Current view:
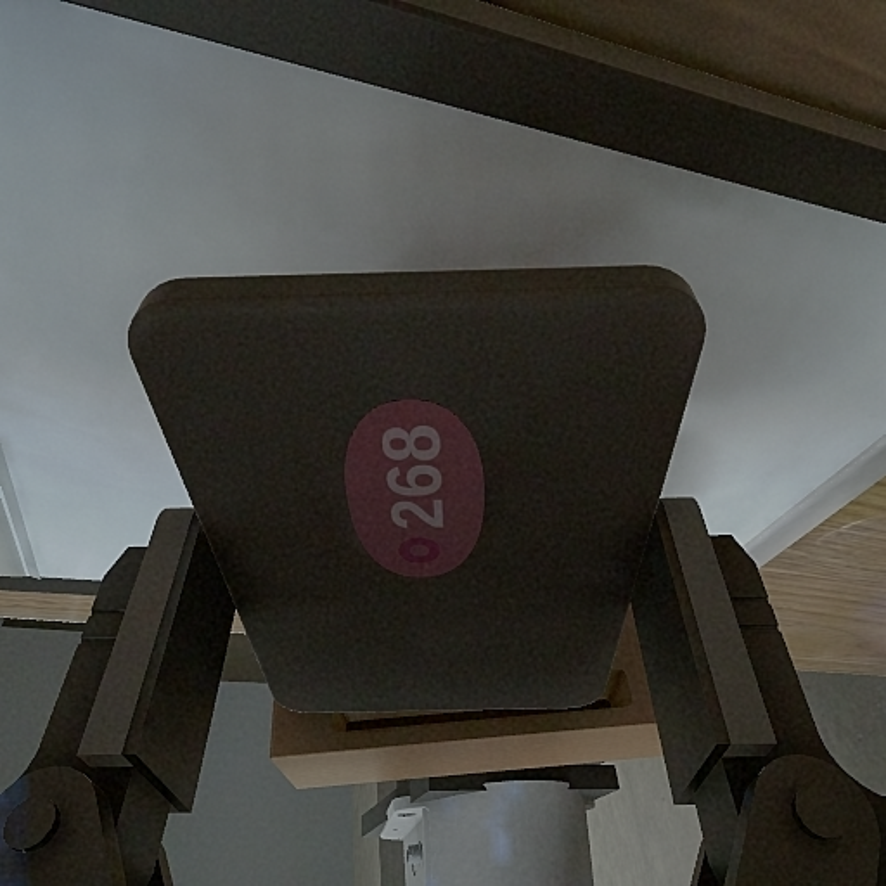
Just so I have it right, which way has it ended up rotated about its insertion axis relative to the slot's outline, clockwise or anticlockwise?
Clockwise
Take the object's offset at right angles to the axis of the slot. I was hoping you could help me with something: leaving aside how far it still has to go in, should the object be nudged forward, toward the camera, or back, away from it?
back
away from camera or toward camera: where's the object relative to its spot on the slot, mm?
toward camera, 4 mm
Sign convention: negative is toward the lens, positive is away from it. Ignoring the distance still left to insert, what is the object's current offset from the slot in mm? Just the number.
-4
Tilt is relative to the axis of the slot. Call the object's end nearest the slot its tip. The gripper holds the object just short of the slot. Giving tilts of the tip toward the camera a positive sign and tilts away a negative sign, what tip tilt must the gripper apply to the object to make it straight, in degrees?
-9°
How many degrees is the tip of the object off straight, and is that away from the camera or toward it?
9°, toward the camera
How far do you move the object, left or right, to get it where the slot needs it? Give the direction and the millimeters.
9 mm right
